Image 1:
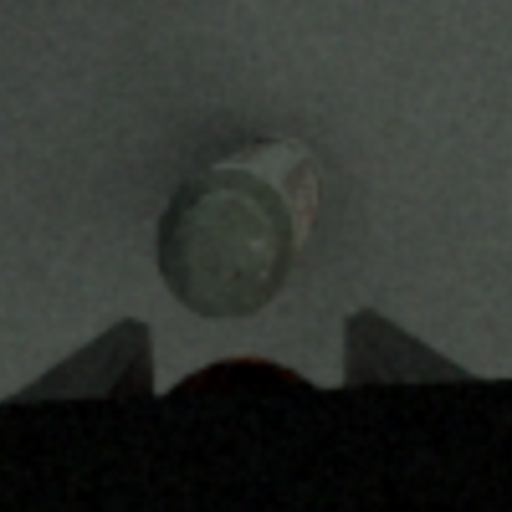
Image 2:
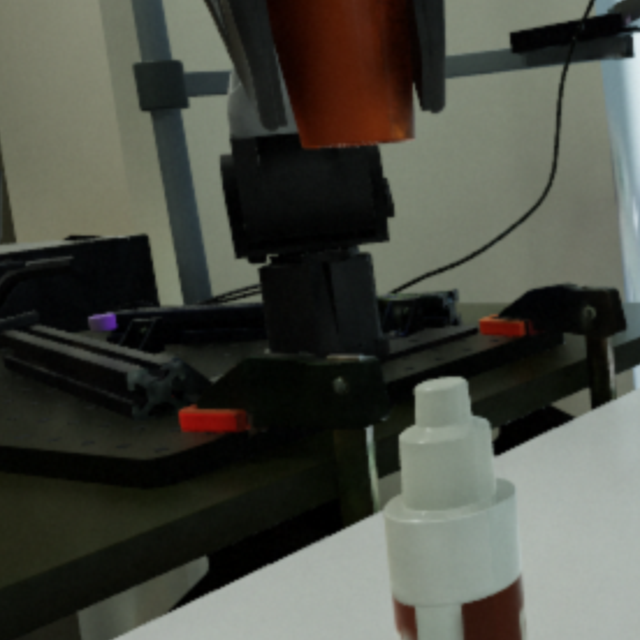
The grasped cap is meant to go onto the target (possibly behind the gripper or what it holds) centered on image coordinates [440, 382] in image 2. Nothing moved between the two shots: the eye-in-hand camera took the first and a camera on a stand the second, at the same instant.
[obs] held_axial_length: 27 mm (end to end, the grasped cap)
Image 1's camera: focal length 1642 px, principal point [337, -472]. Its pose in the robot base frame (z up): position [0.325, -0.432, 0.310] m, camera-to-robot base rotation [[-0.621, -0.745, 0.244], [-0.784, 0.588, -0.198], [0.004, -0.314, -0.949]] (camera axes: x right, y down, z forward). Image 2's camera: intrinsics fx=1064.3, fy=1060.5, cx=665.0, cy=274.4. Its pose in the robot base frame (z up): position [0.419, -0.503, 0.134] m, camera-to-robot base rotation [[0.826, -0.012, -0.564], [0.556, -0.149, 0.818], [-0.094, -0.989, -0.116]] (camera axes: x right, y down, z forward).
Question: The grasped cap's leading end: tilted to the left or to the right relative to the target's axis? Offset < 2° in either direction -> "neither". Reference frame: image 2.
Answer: neither

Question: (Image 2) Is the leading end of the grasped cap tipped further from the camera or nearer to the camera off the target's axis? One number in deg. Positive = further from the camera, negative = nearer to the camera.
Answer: 0

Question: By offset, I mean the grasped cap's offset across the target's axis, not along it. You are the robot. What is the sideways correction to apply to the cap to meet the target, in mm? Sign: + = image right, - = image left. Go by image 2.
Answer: +6 mm

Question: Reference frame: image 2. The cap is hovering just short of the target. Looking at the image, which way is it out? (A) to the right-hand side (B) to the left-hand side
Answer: B

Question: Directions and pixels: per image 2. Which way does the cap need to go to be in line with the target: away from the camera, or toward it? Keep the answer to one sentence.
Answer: It needs to go toward the camera.

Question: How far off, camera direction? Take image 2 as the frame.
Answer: 12 mm too far from the camera.

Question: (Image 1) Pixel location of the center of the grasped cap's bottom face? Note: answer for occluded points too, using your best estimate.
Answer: [249, 441]

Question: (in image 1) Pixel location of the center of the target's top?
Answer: [212, 258]

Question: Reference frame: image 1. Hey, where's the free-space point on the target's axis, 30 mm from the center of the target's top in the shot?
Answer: [191, 292]

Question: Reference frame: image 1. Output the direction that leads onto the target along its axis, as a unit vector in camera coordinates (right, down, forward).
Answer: [0.00, 0.31, 0.95]

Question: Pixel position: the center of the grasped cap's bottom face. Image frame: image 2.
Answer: [359, 144]

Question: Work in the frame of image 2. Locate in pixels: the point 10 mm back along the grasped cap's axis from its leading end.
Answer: [351, 69]

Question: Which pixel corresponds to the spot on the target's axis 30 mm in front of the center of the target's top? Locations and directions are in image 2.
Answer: [412, 149]

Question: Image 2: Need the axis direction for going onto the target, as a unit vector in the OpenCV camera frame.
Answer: [0.09, 0.99, 0.12]

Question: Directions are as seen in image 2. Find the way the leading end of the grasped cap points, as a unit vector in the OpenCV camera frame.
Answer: [0.08, 0.99, 0.12]

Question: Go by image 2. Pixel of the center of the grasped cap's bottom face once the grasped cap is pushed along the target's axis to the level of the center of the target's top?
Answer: [388, 372]

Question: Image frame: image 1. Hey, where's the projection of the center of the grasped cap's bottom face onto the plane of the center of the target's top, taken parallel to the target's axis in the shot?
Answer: [262, 380]
